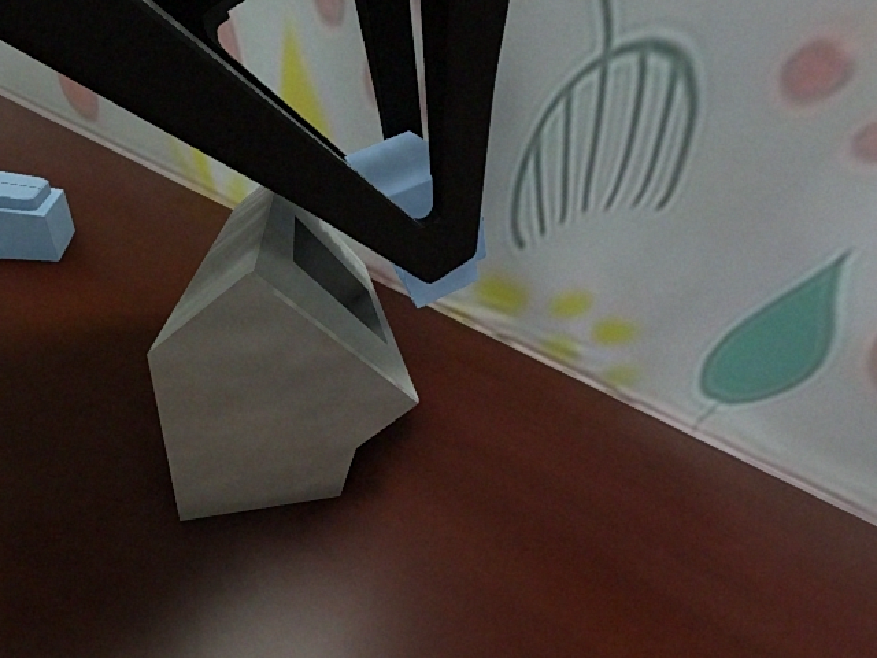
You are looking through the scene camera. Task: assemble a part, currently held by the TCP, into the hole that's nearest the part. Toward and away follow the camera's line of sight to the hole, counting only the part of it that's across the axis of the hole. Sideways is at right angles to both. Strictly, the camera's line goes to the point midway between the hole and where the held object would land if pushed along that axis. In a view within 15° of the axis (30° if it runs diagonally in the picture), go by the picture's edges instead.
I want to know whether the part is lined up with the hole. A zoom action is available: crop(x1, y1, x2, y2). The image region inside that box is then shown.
crop(190, 100, 470, 380)
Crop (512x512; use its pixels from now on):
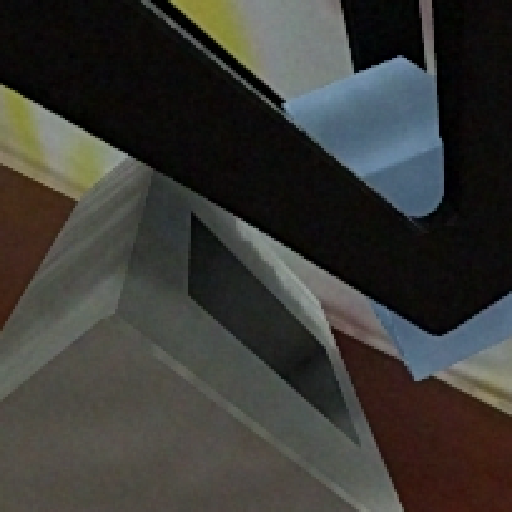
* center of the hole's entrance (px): (275, 328)
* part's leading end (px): (349, 246)
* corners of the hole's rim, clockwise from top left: (190, 210), (325, 347), (363, 450), (187, 295)
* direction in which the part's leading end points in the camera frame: [-0.89, 0.44, -0.11]
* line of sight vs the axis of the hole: 77 degrees
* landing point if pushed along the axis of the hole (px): (262, 315)
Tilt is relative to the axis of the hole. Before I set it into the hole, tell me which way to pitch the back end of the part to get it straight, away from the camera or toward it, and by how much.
Toward the camera by 7°
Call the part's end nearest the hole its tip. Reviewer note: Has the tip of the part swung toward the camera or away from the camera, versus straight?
The tip has swung 7° toward the camera.
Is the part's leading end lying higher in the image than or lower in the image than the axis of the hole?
higher
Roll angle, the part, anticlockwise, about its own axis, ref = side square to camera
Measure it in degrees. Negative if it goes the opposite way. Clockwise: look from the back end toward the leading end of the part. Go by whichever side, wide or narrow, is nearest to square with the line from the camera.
29
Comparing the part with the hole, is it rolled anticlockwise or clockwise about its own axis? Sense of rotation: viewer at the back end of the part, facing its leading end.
anticlockwise
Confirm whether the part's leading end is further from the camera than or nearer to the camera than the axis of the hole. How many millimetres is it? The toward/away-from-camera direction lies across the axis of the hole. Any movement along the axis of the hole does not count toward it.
1 mm nearer
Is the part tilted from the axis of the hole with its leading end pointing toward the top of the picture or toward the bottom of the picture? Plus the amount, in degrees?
13 degrees up
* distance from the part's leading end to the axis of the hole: 3 mm
